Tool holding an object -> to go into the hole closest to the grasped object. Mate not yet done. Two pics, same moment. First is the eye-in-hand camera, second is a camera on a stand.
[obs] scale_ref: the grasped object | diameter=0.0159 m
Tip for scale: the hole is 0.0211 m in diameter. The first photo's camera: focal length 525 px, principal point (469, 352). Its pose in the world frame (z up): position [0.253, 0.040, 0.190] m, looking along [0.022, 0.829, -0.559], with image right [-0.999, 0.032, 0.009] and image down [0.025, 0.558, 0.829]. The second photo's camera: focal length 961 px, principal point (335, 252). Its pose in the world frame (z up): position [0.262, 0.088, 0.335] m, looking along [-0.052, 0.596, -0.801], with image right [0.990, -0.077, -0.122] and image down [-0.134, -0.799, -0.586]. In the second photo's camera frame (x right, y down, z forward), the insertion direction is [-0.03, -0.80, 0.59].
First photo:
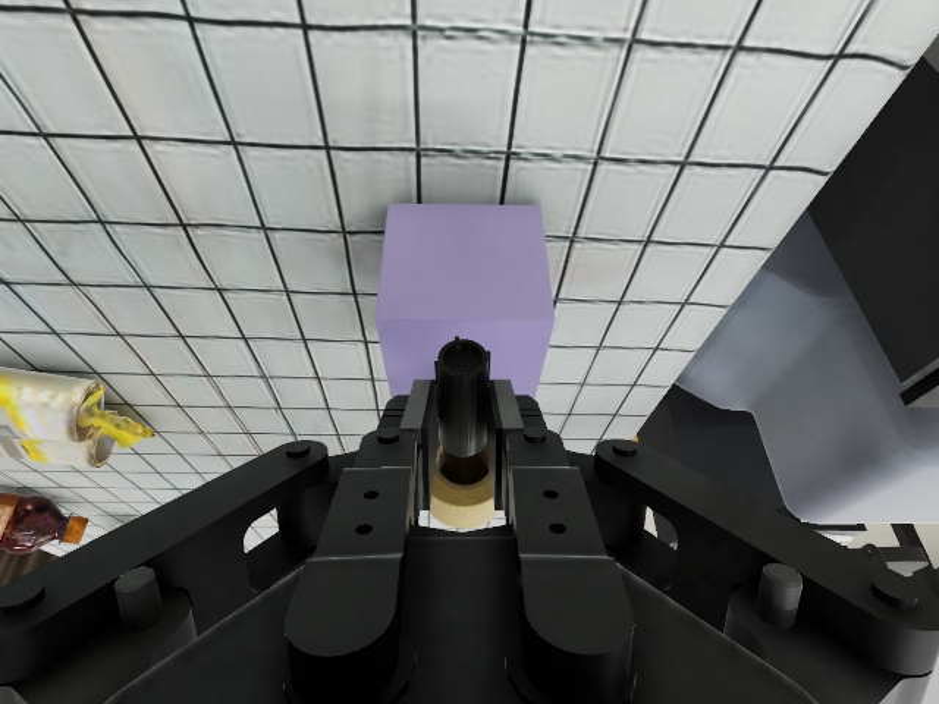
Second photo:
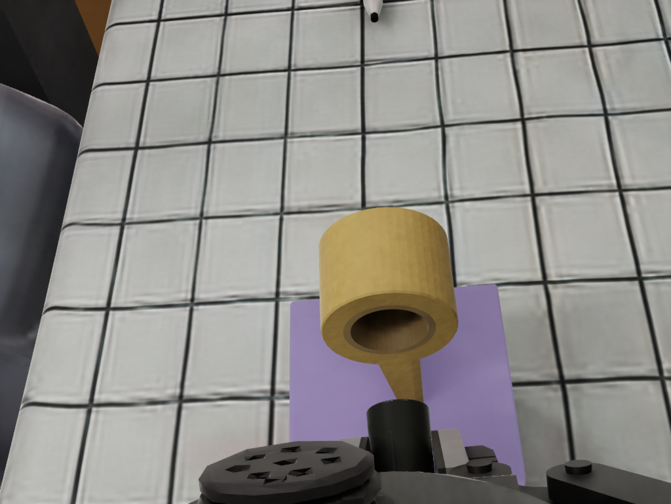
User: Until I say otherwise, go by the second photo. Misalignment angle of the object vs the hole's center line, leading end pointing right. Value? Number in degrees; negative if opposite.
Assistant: 0
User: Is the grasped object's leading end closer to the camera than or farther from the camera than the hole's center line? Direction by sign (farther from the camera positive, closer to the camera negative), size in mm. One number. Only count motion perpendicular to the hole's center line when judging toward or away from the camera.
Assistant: -3.0
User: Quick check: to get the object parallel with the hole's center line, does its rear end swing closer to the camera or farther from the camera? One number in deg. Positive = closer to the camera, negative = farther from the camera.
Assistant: 5
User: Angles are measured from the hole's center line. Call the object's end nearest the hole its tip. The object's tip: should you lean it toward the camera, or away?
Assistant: away
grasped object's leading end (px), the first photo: (463, 435)
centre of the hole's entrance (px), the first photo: (464, 457)
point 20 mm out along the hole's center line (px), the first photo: (464, 434)
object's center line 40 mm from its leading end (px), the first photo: (462, 361)
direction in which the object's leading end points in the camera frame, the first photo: [-0.01, 0.63, 0.78]
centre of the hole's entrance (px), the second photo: (389, 330)
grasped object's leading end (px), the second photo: (397, 410)
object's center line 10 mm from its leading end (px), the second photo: (401, 449)
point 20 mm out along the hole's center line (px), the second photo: (394, 397)
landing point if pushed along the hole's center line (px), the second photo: (390, 324)
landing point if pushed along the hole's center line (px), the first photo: (463, 465)
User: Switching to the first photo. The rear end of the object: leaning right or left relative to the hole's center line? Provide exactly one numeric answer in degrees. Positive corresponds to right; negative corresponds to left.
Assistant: 0
